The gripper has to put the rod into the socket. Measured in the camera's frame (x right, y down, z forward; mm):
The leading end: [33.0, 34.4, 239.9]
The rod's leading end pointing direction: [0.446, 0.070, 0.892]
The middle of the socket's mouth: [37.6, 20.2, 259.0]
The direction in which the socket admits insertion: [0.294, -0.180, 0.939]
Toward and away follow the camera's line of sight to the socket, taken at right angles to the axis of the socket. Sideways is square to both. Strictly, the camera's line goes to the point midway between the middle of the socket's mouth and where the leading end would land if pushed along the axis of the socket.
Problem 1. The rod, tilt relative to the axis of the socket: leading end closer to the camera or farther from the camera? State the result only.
farther

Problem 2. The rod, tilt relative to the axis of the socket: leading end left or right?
right

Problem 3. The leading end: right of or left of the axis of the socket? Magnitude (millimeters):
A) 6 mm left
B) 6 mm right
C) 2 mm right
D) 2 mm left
B

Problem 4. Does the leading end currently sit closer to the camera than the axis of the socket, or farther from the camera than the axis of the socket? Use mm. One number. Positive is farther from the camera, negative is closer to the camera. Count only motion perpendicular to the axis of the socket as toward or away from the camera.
8
